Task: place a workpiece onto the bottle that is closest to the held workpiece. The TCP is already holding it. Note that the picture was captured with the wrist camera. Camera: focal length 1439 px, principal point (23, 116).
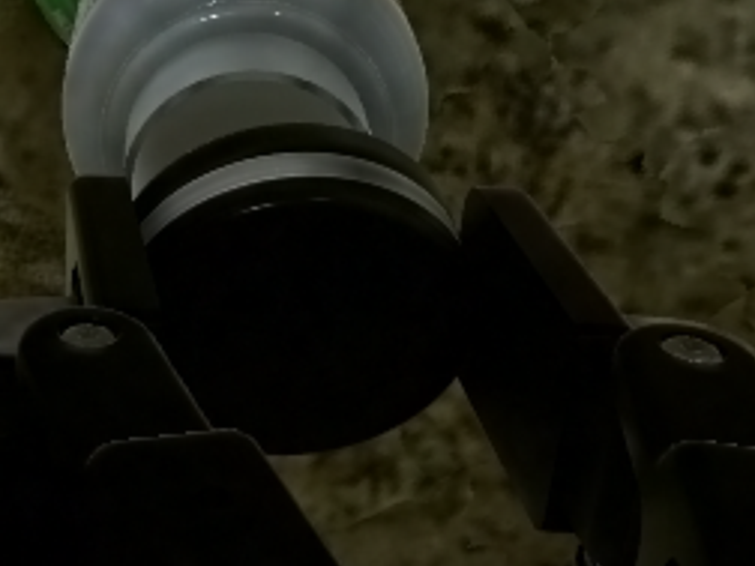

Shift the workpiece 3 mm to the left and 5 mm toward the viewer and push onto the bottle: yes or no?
No. Tilt the workpiece's back end 2.1° to the left and 13.7° toward the viewer, pivoting on its leading end. Then make that move, and guide it straight on.
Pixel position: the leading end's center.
(281, 255)
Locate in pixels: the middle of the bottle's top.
(250, 190)
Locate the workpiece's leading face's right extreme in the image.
(452, 232)
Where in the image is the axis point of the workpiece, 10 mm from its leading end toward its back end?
(293, 314)
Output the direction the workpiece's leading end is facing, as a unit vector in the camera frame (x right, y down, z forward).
[0.02, -0.59, 0.81]
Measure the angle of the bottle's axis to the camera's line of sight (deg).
25.8
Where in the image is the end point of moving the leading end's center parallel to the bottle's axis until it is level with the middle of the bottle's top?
(277, 223)
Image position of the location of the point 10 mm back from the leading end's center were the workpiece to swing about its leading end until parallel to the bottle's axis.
(287, 297)
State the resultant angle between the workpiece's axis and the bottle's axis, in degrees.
13.9
